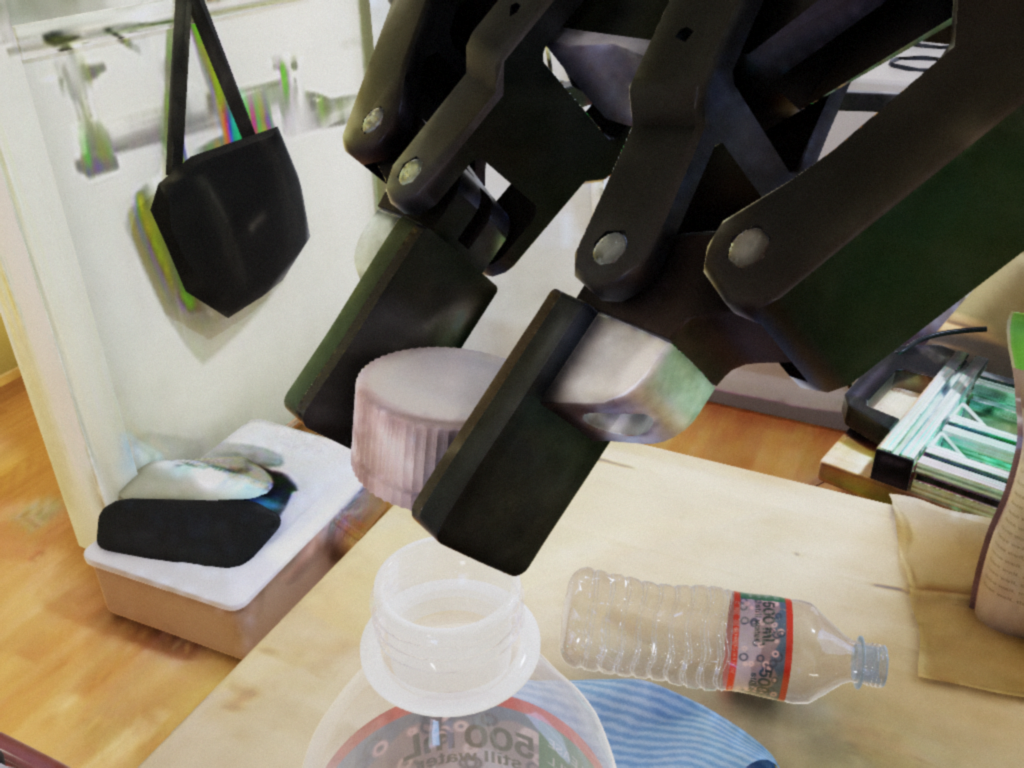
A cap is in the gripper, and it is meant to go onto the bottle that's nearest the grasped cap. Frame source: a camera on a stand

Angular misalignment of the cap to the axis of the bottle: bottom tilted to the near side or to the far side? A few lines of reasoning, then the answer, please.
Bottom at (445, 464)
10 mm back along its center line: (449, 409)
If it were straight, that would be at (441, 411)
The difference has a component of 2.1 px to the far side
At about 3.32 px/mm, that's 2.1 / 3.32 = 0.6 mm
Its tail end leans asin(0.6 / 10) = 3° that way, so its bottom points to the near side
So: Near side

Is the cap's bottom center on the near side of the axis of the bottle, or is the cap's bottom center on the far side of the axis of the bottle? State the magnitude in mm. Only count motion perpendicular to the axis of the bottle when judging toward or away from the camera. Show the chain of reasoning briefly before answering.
Bottom at (445, 464), bottle at (446, 580)
Gap along the axis ≈ 21.3 mm
Pushed straight on, it lands at (452, 565)
Its miss has a component of 15.0 px to the far side
Scale that way ≈ 3.93 px/mm
Offset = 15.0 / 3.93 = 3.8 mm
So: 3.8 mm to the far side

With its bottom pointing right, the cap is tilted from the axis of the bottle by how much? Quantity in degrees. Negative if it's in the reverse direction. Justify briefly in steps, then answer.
Bottom at (445, 464)
10 mm back along its center line: (449, 409)
If it were straight, that would be at (441, 411)
The difference has a component of 8.2 px right
At about 6.4 px/mm, that's 8.2 / 6.4 = 1.3 mm
Its tail end leans asin(1.3 / 10) = 7° that way, so its bottom points left
So: -7

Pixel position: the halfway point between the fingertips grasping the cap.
(392, 490)

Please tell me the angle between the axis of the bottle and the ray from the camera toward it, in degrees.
48

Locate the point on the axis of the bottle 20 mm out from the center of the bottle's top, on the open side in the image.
(439, 485)

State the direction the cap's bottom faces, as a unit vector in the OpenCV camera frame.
[-0.10, 0.90, 0.43]
